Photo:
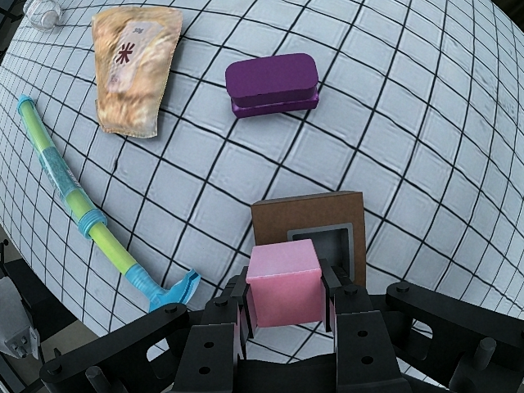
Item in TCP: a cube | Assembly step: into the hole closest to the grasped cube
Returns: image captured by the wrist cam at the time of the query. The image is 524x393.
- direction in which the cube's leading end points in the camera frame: [0.06, -0.24, 0.97]
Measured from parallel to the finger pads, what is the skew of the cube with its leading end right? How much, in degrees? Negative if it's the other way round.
0
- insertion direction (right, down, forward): [0.10, -0.05, 0.99]
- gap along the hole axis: 6 mm
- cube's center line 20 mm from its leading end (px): (286, 286)
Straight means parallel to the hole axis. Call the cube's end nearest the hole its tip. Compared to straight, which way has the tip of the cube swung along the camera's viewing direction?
Toward the camera
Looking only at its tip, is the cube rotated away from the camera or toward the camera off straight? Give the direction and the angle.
Toward the camera, 11°
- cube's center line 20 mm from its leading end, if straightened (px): (285, 280)
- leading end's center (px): (285, 266)
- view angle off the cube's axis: 32°
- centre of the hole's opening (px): (322, 257)
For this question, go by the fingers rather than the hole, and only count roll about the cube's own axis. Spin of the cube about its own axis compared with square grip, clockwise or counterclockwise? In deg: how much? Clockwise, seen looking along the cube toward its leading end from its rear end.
2° counterclockwise
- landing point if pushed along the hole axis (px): (285, 262)
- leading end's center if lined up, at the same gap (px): (324, 260)
